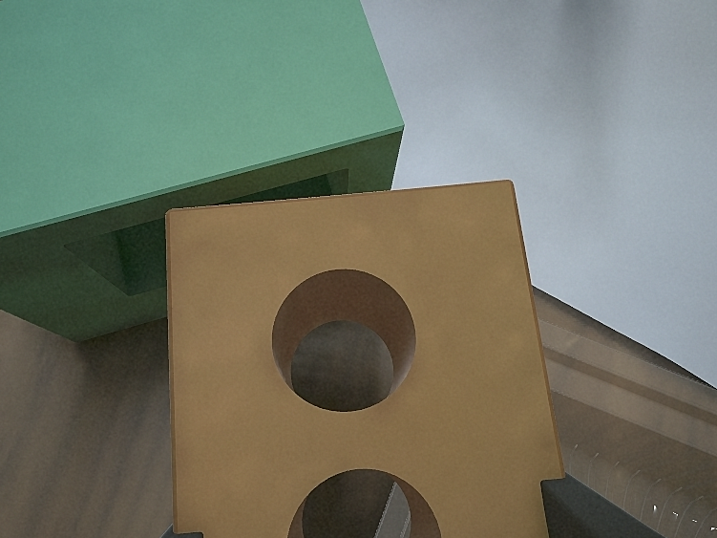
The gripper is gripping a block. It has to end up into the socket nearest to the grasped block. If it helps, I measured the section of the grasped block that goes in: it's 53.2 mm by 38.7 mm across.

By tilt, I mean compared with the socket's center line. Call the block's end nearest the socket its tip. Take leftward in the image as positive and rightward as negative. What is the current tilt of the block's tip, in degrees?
-11.2°
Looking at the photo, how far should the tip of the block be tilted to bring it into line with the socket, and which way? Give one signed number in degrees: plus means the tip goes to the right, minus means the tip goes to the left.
-11.2°
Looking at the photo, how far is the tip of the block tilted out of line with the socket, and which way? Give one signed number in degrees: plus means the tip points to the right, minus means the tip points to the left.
11.2°
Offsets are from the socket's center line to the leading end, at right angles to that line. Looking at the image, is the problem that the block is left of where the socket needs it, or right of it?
It's right of it.
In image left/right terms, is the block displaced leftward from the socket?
No
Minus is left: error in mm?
22 mm
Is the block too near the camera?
Yes
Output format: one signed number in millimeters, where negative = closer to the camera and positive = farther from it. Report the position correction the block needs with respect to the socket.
22
